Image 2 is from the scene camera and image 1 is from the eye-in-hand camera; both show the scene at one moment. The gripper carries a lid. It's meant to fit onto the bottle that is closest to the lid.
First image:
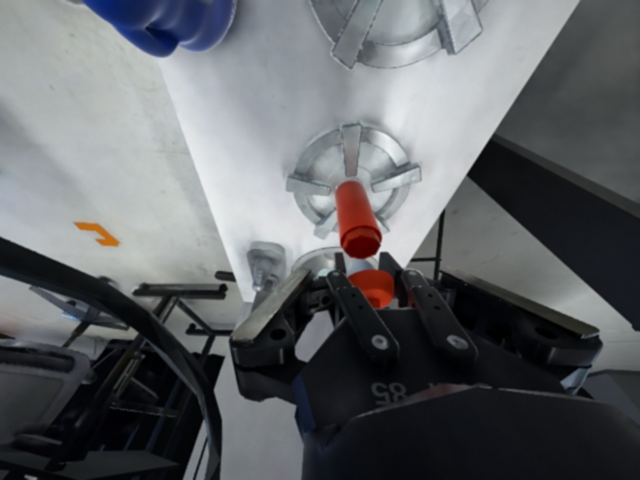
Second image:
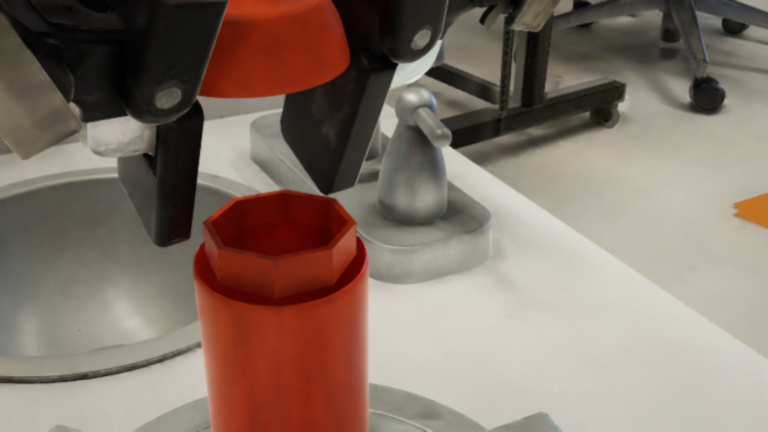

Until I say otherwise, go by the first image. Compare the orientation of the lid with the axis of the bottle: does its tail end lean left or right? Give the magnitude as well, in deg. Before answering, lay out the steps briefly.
Leading end at [367, 284]
10 mm back along its center line: [369, 297]
If it were straight, that would be at [369, 297]
The difference has a component of 0.4 px right
At about 1.52 px/mm, that's 0.4 / 1.52 = 0.3 mm
Its tail end leans asin(0.3 / 10) = 2° that way, so its leading end points left
Answer: Right, 2 degrees
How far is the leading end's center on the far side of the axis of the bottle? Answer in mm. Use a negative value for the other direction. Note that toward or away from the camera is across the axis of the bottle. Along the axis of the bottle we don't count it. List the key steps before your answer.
The first image: leading end at [367, 284], bottle at [362, 247]
The second image: leading end at [252, 64], bottle at [279, 222]
Let g be the gap along the axis, d the offset away from the first image's camera, and s the offset to the right in the first image
s ≈ -0.1 mm
In the first image it looks 26.1 mm out along the axis: 0.73 g + 0.68 d = 26.1
In the second image it looks -3.4 mm across the axis (right is positive): -0.65 d - 0.76 s = -3.4
Solving: g = 30.8 mm, d = 5.3 mm
Answer: 5.3
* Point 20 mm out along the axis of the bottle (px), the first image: [365, 267]
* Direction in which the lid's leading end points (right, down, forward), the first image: [0.02, -0.70, 0.72]
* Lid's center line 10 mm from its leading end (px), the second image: [248, 9]
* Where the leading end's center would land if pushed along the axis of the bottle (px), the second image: [261, 213]
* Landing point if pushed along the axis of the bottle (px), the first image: [362, 252]
